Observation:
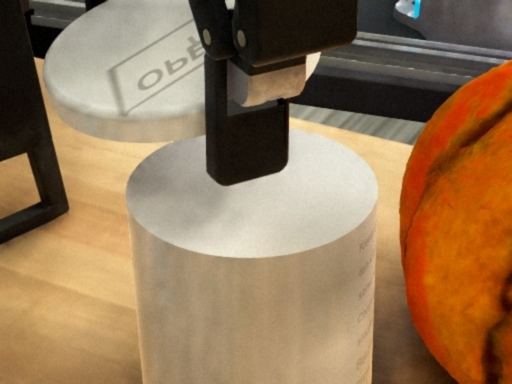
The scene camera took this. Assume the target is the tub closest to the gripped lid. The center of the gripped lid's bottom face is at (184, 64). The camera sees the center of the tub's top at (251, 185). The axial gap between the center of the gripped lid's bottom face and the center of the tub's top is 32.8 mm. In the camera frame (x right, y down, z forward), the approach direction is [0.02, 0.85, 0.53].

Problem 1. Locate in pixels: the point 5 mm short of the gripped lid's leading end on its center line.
(180, 49)

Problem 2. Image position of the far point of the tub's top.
(246, 124)

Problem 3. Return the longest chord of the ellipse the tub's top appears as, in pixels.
253 px

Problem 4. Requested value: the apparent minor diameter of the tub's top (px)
132 px

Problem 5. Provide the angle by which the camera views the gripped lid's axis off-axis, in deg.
61°

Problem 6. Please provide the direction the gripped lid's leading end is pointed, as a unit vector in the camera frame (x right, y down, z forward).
[0.16, 0.80, 0.58]

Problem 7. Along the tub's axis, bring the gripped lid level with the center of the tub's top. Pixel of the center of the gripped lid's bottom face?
(189, 163)

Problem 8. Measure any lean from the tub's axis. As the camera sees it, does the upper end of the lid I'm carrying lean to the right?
No

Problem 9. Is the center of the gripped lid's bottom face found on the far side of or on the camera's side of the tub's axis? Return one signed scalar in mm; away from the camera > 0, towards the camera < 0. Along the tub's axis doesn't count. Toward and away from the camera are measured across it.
14.3

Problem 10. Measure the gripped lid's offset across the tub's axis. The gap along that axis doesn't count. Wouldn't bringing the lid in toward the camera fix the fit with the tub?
Yes

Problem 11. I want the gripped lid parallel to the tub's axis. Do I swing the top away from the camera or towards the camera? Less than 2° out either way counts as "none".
away

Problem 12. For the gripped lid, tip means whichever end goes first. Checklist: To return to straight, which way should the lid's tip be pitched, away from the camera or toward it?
The tip should be pitched 4° toward the camera.

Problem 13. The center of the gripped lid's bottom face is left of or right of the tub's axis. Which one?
left

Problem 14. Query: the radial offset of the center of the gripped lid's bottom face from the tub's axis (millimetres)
22.9 mm
